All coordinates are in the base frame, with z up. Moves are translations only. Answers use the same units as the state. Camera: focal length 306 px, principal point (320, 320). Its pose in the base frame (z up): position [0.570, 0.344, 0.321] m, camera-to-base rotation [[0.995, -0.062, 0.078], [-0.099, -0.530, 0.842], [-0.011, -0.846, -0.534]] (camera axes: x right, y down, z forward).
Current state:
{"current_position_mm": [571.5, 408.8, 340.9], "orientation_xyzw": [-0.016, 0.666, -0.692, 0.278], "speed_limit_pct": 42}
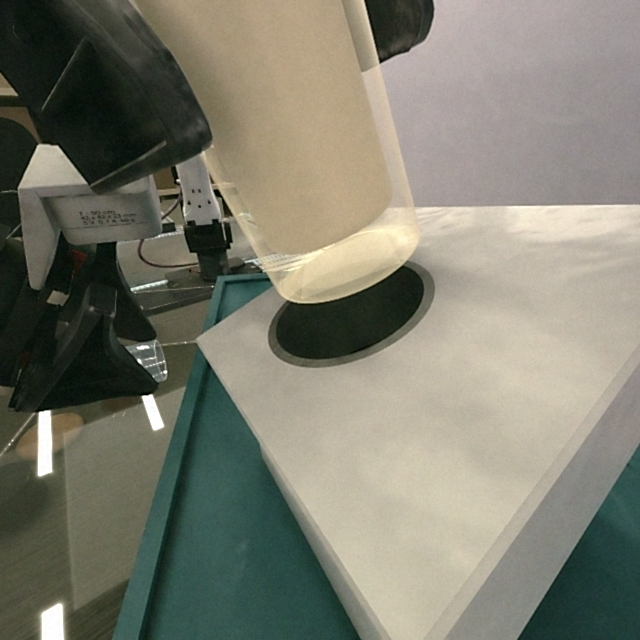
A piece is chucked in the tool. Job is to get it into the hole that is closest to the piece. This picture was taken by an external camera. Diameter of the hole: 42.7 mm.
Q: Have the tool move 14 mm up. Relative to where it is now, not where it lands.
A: [0.0, 0.0, 14.0]
